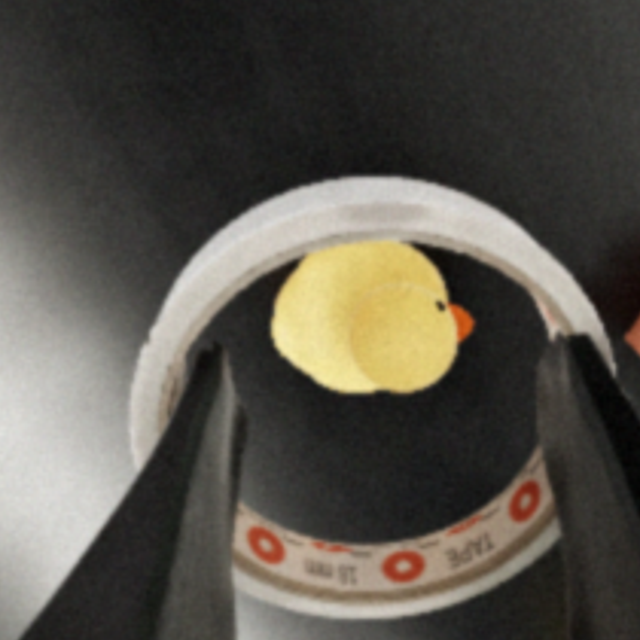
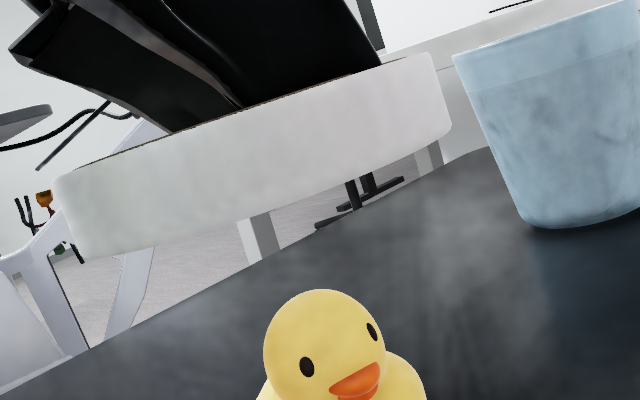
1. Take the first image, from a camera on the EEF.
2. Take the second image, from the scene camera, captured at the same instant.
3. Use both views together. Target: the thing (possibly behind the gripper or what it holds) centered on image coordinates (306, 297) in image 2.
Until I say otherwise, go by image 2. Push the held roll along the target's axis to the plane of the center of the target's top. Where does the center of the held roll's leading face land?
[303, 285]
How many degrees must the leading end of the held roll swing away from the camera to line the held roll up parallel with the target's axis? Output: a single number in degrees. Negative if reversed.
0
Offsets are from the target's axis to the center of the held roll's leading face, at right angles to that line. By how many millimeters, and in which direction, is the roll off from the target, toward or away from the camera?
10.5 mm away from the camera
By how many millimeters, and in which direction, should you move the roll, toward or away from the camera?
10.5 mm toward the camera
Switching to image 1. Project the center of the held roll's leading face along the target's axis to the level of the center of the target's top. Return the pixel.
[367, 352]
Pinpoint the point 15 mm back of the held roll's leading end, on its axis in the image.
[385, 439]
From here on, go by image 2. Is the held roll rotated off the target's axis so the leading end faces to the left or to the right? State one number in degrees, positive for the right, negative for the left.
1
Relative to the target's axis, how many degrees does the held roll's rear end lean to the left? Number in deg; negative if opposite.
1
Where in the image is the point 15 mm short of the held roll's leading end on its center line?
[248, 127]
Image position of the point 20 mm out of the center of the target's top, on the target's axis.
[278, 215]
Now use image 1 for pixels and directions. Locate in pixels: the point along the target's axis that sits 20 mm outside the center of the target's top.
[422, 397]
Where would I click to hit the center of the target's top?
[409, 358]
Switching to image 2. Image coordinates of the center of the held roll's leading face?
[269, 187]
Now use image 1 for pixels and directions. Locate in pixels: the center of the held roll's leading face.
[378, 401]
